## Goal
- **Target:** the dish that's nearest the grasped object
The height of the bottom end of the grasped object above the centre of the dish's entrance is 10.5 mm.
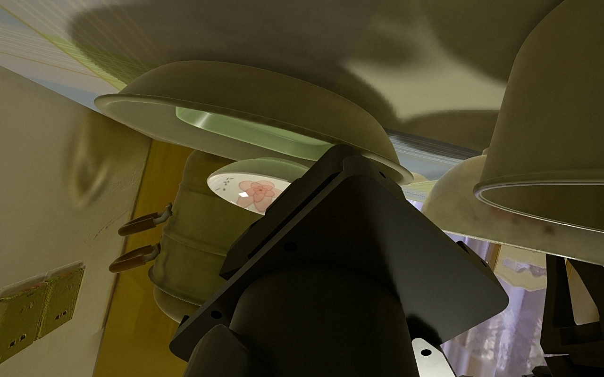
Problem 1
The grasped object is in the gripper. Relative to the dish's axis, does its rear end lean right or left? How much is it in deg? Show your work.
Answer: Leading end at (285, 174)
10 mm back along its center line: (282, 186)
If it were straight, that would be at (282, 187)
The difference has a component of 0.6 px left
At about 1.4 px/mm, that's 0.6 / 1.4 = 0.4 mm
Its rear end leans asin(0.4 / 10) = 2° that way, so its leading end points right
So: 2° left

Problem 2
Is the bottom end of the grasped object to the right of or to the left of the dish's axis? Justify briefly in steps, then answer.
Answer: Leading end at (285, 174), dish at (263, 154)
Gap along the axis ≈ 10.5 mm
Pushed straight in, it lands at (288, 160)
Its miss has a component of 26.2 px right
Scale that way ≈ 1.38 px/mm
Offset = 26.2 / 1.38 = 19.0 mm
So: right

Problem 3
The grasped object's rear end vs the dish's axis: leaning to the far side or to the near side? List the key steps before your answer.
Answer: If it were straight, the grasped object would be seen about 86° from end-on
It's seen about 70° from end-on
Its rear end leans 86 - 70 = 16° to the near side, so its leading end points to the far side
So: near side
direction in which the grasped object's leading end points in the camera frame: [0.22, -0.92, 0.32]
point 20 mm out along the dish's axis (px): (256, 181)
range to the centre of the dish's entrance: 23.2 cm
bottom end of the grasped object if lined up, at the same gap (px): (259, 168)
